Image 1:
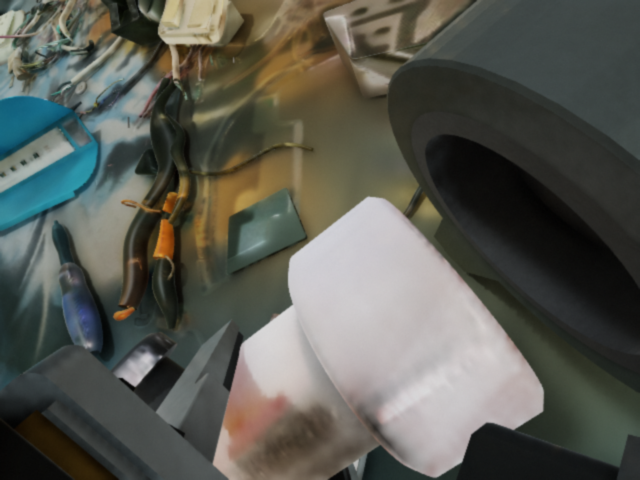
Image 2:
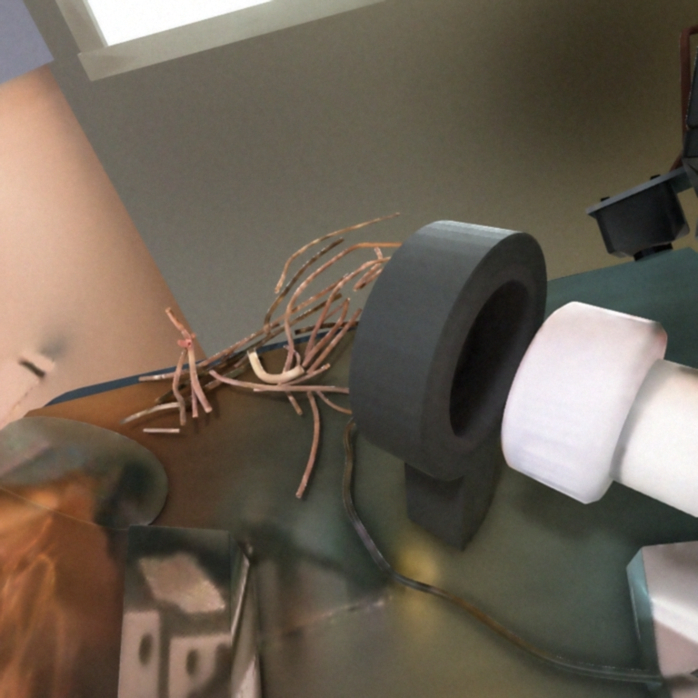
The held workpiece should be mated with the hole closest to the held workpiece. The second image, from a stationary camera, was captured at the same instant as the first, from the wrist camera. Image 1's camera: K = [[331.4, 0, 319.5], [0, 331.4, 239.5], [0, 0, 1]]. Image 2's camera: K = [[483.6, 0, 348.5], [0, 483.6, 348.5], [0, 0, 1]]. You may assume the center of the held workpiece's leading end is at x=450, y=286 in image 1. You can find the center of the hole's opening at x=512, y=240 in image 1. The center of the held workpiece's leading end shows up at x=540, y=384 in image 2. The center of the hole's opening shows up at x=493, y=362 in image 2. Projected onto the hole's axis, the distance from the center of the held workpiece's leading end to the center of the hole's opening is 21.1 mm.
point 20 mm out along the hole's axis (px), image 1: x=454, y=283
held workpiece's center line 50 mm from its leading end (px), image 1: x=320, y=378
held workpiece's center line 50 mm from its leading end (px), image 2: x=677, y=434
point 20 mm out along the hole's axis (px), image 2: x=538, y=377
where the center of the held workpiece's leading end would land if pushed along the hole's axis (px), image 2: x=493, y=368
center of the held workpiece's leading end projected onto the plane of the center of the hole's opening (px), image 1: x=509, y=242

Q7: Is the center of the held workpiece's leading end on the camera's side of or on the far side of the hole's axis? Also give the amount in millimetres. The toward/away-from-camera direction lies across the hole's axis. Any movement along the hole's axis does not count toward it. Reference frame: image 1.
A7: far side, 3 mm

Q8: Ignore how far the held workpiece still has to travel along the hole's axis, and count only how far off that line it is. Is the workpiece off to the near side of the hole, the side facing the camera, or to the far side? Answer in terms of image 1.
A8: far

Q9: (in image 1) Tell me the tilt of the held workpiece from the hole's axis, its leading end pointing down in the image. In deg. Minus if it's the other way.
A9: 1

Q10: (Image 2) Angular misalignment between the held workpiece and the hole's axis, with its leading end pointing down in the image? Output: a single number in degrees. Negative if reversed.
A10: -1
